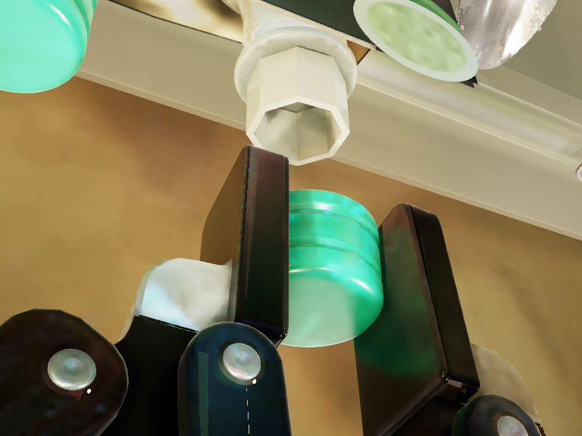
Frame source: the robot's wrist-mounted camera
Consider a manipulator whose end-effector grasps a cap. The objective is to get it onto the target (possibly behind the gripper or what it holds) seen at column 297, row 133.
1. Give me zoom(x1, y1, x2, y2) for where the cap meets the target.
zoom(150, 20, 510, 380)
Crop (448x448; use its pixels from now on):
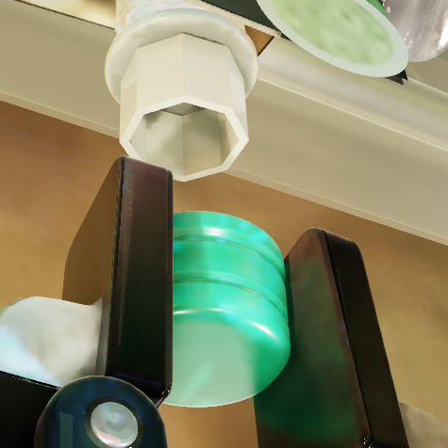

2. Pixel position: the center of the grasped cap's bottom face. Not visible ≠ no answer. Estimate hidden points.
[196, 265]

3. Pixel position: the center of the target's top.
[183, 141]

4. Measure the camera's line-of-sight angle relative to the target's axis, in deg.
48

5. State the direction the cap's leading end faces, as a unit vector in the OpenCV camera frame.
[0.03, -0.76, 0.65]

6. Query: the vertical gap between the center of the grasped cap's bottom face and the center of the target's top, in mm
22

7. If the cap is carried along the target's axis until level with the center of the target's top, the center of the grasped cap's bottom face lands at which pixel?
[191, 152]

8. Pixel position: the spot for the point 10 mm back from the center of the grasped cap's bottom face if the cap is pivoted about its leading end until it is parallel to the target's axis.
[199, 325]

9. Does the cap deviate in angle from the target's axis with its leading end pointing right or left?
Right

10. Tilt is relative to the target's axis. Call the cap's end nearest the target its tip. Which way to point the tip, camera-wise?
Toward the camera.

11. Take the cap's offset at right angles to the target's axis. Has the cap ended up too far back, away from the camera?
Yes

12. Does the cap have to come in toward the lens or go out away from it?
in

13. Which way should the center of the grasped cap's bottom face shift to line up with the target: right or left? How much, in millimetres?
1 mm left

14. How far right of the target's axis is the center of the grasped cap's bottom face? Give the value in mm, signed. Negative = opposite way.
1
